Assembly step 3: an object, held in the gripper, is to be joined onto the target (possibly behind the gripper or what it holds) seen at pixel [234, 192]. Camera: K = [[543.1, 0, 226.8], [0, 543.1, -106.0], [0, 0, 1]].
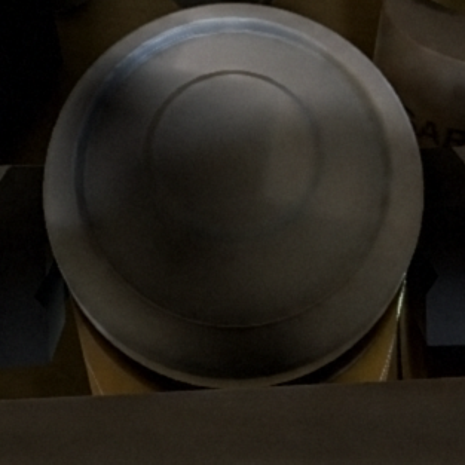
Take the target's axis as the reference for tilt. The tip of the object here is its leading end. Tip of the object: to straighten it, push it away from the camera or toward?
Toward
